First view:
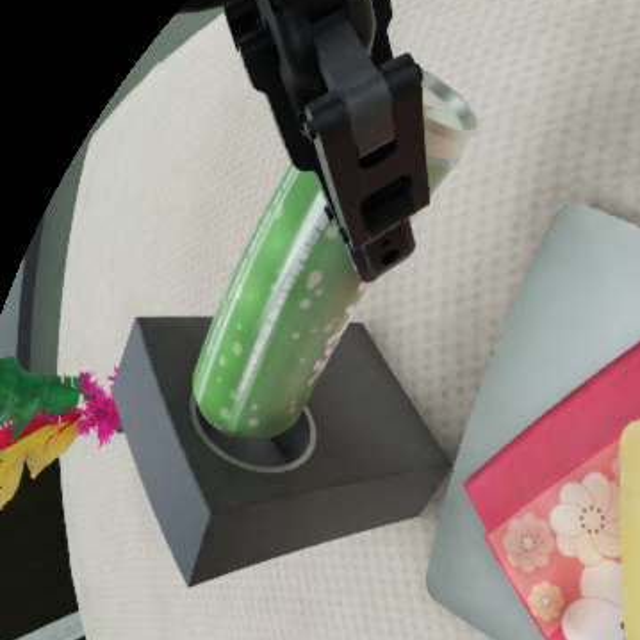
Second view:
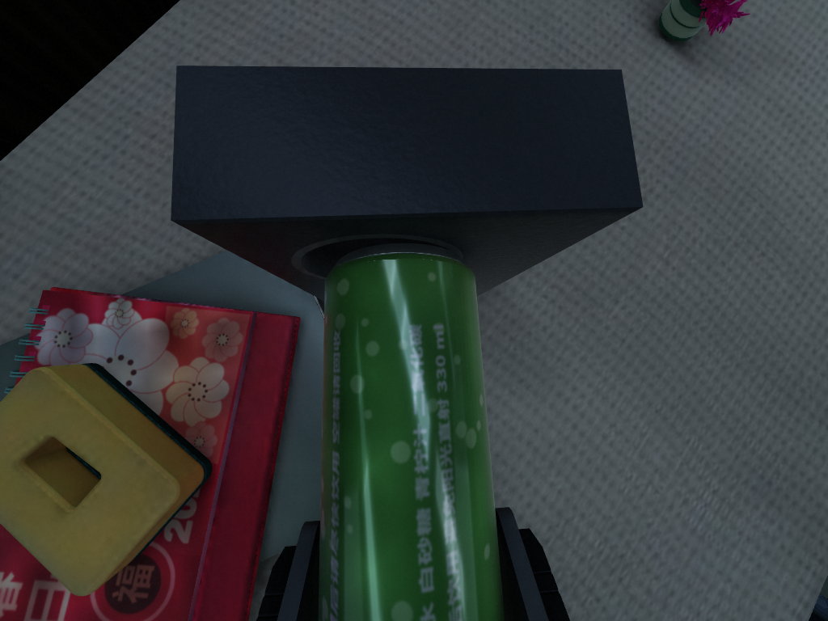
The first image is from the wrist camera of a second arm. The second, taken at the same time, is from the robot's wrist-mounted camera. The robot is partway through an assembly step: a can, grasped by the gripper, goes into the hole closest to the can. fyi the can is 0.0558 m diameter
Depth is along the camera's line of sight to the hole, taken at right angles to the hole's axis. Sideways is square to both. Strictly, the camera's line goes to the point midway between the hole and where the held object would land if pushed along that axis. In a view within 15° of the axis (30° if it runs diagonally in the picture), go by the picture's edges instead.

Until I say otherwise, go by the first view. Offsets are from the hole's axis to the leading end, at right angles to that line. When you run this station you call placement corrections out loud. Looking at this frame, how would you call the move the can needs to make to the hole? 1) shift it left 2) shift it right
2

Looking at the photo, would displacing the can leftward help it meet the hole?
No

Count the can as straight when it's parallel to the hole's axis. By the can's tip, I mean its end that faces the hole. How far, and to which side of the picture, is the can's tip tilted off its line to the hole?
2° to the right

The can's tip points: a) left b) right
b

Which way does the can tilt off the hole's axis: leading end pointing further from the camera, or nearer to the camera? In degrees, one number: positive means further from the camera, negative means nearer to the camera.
4

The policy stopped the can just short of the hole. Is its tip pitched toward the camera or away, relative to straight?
Its tip is pitched away from the camera.
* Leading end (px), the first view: (244, 400)
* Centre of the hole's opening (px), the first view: (254, 416)
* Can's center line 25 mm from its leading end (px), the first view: (263, 354)
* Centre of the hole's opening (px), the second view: (380, 266)
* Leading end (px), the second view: (400, 268)
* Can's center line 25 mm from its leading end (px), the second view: (402, 332)
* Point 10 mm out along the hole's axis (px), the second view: (381, 290)
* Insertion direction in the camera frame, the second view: [-0.06, -0.99, 0.10]
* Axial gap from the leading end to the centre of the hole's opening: 2.3 mm
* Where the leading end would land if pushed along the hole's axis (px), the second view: (400, 262)
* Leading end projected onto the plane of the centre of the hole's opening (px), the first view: (242, 404)
